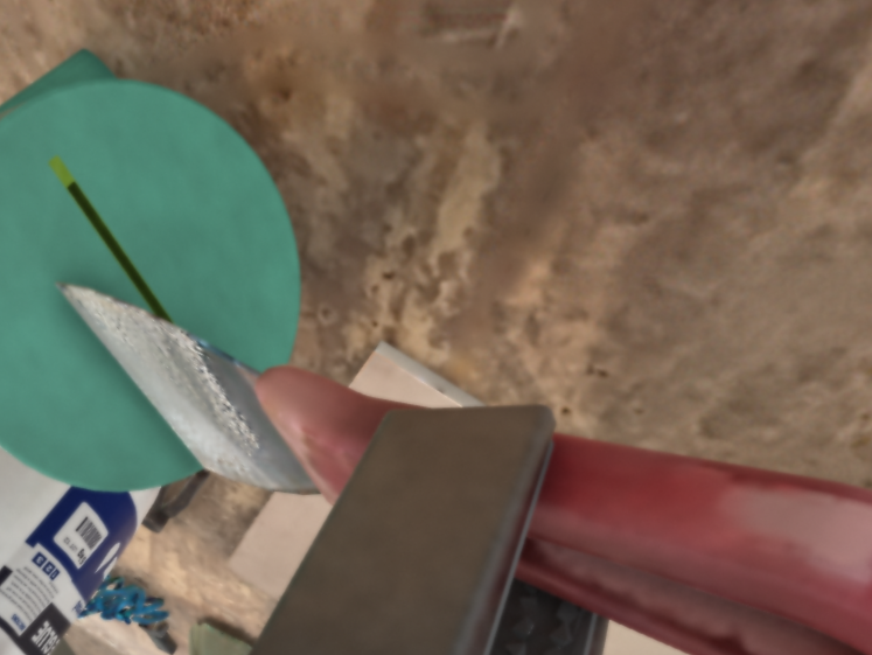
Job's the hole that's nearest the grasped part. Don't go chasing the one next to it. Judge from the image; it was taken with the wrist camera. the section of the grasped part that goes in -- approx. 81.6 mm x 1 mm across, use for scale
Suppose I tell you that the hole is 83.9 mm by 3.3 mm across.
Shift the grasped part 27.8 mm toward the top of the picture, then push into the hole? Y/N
No. Swing the grasped part's tail end 3.5° away from the viewer, pivoting on its leading end. Then make that move, and slide it straight in.

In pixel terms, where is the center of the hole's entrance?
[150, 298]

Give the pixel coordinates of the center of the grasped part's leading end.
[138, 384]

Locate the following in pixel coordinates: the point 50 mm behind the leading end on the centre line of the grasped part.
[217, 409]

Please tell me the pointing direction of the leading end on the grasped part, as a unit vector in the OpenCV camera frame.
[-0.59, -0.17, 0.79]

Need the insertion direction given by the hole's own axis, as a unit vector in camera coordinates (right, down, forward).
[-0.64, -0.19, 0.75]

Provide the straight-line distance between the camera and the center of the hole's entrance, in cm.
22.6 cm

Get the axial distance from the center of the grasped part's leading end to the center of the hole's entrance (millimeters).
3.7 mm

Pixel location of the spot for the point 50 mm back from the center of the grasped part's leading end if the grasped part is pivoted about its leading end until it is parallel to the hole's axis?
[226, 413]

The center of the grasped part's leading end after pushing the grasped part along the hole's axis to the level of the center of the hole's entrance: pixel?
[132, 382]
